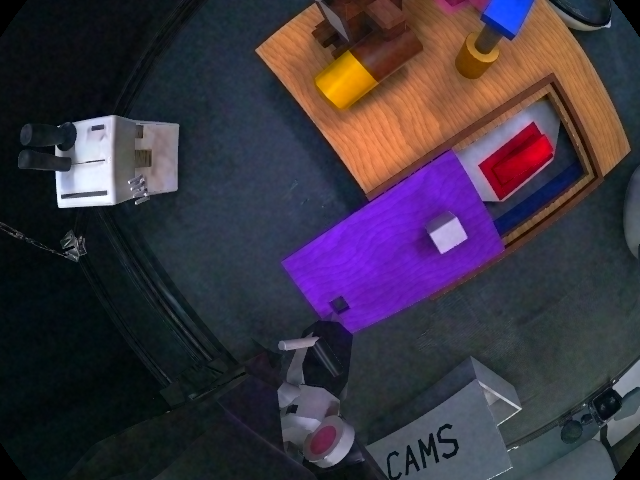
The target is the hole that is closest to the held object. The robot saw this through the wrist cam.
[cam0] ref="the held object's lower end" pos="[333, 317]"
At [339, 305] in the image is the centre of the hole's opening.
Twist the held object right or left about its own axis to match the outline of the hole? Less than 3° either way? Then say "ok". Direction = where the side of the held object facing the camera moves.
Right
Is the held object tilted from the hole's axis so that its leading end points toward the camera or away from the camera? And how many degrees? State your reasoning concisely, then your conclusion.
If it were straight, the held object would be seen about 35° from end-on
It's seen about 33° from end-on
Its rear end leans 35 - 33 = 2° toward the camera, so its leading end points away from the camera
Final answer: 2° away
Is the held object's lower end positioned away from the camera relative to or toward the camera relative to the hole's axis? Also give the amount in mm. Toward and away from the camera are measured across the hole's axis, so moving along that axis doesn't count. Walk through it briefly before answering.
Leading end at [333, 317], hole at [339, 305]
Gap along the axis ≈ 25.8 mm
Pushed straight in, it lands at [342, 298]
Its miss has a component of 8.0 px toward the camera
Scale that way ≈ 1.22 px/mm
Offset = 8.0 / 1.22 = 6.6 mm
Final answer: 6.6 mm toward
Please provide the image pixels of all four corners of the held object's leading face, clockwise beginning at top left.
[324, 316], [333, 309], [342, 318], [333, 325]
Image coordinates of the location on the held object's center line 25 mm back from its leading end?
[327, 341]
